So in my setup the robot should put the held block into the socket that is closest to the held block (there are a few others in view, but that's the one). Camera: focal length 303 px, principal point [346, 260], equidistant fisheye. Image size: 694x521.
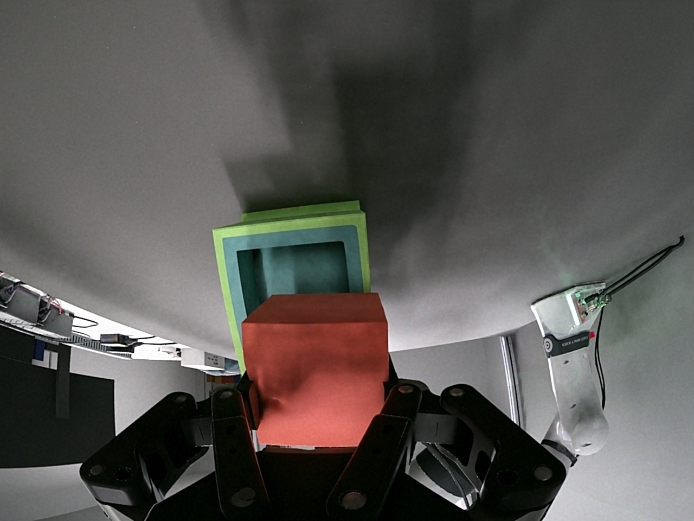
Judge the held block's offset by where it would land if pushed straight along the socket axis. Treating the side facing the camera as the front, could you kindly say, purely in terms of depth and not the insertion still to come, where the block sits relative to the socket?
Behind it

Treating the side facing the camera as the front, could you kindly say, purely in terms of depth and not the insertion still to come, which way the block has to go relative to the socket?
Toward the front

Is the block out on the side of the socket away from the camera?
Yes

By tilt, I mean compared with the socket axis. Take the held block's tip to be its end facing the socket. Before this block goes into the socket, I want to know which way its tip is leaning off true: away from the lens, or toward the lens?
Away from the lens

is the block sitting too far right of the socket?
yes

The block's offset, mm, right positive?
24.3 mm

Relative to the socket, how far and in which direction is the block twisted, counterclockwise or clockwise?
It's twisted 3.4° clockwise.

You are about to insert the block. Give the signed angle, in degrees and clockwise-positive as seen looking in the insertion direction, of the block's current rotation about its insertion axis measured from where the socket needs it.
+3.4°

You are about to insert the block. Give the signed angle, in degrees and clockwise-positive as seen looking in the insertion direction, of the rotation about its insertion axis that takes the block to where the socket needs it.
-3.4°
